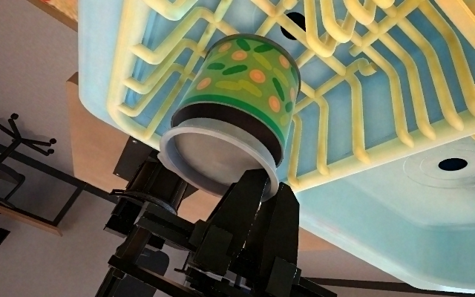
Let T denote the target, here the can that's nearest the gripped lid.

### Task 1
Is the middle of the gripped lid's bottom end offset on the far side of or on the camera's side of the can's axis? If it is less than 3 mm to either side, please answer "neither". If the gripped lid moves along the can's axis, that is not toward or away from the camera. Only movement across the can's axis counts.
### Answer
Far side
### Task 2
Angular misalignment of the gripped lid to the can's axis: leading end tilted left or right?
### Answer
Right
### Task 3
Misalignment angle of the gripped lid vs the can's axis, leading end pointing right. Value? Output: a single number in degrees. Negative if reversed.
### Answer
3.3
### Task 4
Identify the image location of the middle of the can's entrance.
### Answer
(225,144)
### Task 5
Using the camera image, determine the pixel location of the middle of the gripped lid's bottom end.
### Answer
(223,156)
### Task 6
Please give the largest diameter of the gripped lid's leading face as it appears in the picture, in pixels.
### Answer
108
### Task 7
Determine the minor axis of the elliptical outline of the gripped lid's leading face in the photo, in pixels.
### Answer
56
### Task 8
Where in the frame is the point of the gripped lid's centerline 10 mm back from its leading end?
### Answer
(216,171)
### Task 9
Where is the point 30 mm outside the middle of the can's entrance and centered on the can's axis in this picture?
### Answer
(206,193)
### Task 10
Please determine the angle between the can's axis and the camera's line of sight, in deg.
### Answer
56.9
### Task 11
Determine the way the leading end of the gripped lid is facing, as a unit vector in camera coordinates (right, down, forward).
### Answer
[0.33, -0.76, 0.56]
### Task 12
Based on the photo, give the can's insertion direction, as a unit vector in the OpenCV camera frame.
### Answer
[0.28, -0.79, 0.55]
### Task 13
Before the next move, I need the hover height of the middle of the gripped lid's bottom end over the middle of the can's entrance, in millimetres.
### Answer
5.3
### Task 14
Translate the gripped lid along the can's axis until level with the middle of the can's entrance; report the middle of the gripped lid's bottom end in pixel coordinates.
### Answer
(226,148)
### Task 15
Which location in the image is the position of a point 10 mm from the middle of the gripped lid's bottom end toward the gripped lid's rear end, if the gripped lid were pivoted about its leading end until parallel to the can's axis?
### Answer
(217,171)
